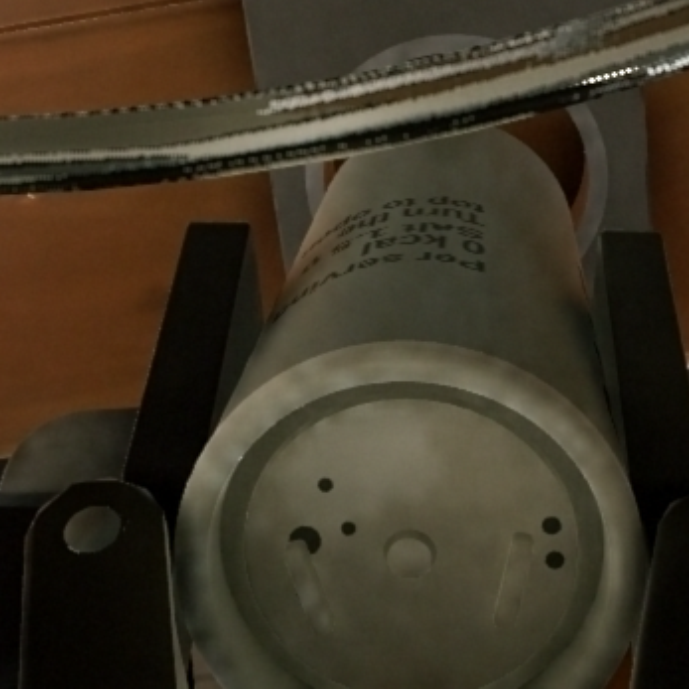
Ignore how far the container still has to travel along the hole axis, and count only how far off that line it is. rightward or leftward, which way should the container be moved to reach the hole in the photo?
rightward
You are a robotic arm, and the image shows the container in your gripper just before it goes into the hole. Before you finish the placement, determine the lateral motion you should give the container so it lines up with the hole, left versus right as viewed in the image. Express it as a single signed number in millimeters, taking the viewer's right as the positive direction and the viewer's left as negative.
+0.7 mm
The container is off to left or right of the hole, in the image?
Left
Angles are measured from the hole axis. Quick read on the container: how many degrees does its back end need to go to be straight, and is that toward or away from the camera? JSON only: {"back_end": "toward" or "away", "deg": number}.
{"back_end": "away", "deg": 6}
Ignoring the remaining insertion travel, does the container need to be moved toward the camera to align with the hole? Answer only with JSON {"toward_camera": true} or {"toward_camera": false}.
{"toward_camera": true}
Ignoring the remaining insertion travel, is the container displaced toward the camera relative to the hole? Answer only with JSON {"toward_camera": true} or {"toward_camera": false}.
{"toward_camera": false}
